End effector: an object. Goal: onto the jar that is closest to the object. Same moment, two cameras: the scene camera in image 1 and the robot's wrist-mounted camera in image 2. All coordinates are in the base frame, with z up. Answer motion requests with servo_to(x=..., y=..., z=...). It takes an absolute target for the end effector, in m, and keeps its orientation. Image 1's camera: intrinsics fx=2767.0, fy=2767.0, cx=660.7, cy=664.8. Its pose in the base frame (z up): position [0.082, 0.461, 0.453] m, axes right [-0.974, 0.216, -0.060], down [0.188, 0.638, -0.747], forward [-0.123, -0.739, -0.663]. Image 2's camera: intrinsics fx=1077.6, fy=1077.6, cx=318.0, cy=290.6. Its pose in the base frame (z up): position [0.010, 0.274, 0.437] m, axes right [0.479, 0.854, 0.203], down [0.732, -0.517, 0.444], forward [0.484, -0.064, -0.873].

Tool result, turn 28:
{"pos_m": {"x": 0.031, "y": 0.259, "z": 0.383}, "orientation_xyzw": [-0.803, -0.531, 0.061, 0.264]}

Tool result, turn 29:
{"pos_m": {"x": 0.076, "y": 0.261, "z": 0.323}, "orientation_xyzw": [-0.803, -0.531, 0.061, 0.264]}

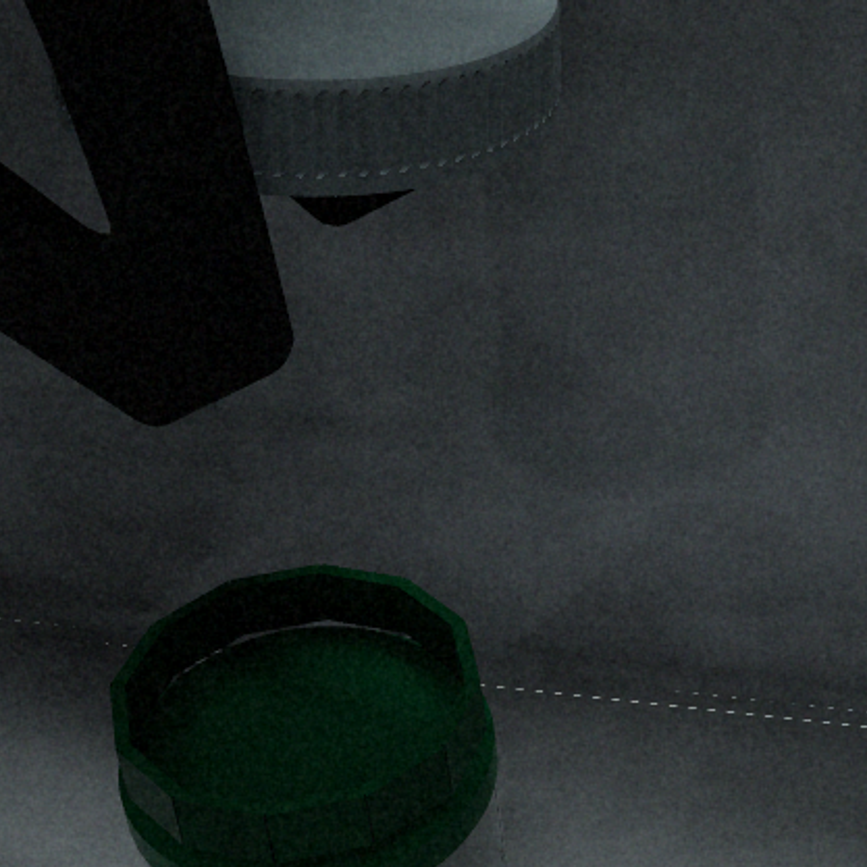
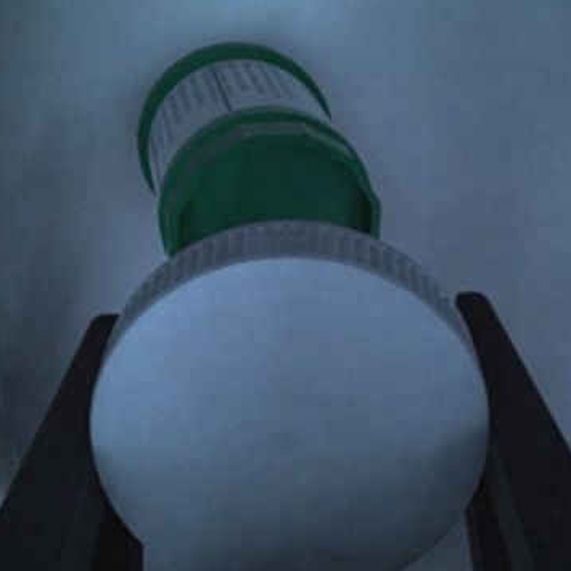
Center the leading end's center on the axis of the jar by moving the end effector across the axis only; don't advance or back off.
servo_to(x=0.086, y=0.265, z=0.323)
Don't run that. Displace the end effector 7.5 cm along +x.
servo_to(x=0.151, y=0.261, z=0.323)
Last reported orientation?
[-0.803, -0.531, 0.061, 0.264]
